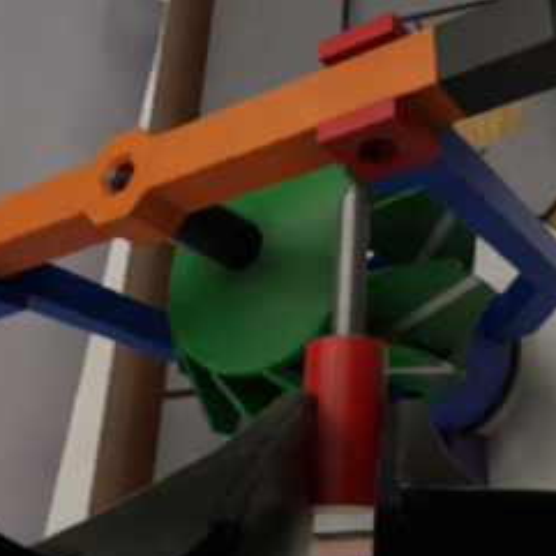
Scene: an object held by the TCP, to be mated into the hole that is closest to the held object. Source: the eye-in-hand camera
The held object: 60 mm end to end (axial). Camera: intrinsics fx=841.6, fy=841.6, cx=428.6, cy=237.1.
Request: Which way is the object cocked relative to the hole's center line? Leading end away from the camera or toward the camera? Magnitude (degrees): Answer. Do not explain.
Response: 3° toward

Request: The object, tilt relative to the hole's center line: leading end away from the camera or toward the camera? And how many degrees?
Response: 3° toward

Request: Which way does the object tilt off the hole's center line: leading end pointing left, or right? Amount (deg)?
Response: 2° right

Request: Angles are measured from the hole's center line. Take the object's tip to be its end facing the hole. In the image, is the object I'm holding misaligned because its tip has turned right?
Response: Yes
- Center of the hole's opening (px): (378, 151)
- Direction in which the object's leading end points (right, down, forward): [0.00, -0.91, 0.41]
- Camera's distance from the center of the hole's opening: 17.0 cm
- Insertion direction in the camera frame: [-0.04, -0.89, 0.45]
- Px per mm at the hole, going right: 5.0
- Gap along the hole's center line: 8.8 mm
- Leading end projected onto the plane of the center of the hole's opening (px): (354, 149)
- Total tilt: 4°
